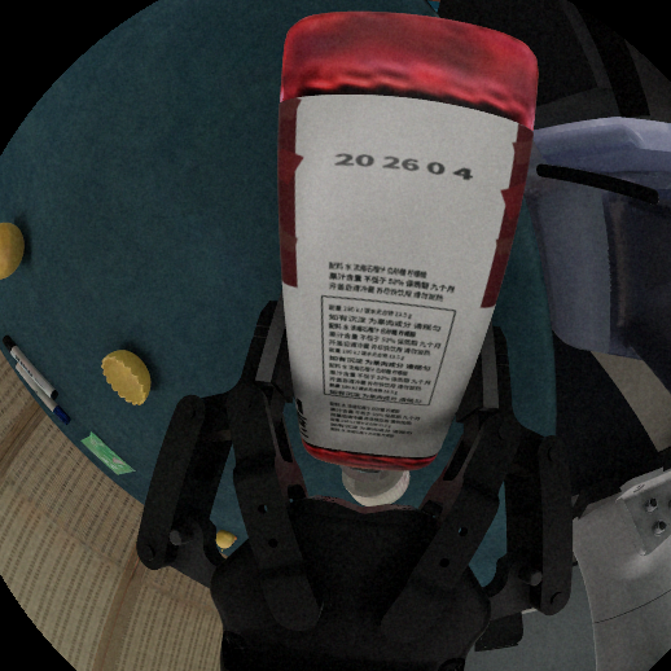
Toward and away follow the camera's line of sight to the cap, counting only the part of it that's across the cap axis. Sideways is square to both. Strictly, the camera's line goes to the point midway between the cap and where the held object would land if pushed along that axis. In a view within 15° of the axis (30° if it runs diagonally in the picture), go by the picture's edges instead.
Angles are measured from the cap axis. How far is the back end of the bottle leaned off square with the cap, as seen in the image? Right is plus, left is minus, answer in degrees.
19.2°
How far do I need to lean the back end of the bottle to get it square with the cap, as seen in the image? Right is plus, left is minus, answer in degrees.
-19.2°
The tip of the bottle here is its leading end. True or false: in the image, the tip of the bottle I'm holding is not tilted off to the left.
False
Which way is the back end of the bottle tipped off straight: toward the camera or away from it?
The back end is tipped toward the camera.
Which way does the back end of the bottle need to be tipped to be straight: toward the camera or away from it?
The back end needs to be tipped away from the camera.
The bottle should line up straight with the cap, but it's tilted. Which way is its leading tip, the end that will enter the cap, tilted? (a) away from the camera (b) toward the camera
a
